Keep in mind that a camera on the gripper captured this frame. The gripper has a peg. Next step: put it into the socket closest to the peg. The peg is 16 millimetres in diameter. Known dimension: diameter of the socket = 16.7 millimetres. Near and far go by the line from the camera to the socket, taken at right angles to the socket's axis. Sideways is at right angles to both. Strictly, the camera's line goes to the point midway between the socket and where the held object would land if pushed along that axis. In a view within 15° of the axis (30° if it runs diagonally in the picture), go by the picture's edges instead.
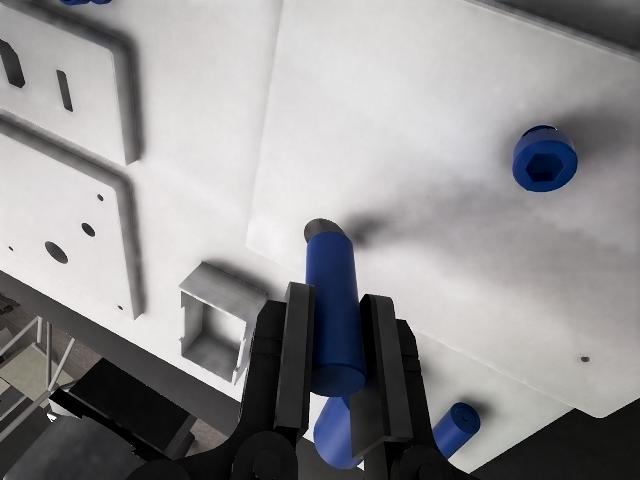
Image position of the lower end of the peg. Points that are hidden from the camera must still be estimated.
(329, 248)
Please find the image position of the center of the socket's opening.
(325, 238)
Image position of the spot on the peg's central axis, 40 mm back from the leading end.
(333, 350)
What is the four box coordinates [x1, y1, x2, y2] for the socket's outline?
[303, 218, 346, 256]
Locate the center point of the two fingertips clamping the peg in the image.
(332, 327)
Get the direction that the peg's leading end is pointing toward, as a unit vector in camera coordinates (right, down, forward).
[0.00, -0.65, 0.76]
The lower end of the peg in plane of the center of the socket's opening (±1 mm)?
no
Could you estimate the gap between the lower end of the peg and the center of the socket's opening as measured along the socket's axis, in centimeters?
0.80 cm
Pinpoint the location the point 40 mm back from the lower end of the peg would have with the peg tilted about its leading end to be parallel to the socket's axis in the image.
(276, 334)
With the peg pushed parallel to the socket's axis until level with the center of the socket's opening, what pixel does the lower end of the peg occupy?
(337, 235)
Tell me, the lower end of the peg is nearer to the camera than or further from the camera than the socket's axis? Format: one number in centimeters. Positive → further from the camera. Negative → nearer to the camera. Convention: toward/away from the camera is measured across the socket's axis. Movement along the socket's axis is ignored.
-0.43
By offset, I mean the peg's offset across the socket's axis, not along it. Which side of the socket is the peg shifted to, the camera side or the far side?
The camera side, 4.3 mm.
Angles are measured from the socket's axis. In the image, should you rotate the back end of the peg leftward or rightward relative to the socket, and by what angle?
Leftward, 22°
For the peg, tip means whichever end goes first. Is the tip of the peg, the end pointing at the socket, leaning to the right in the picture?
No
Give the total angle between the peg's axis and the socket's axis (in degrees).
22°
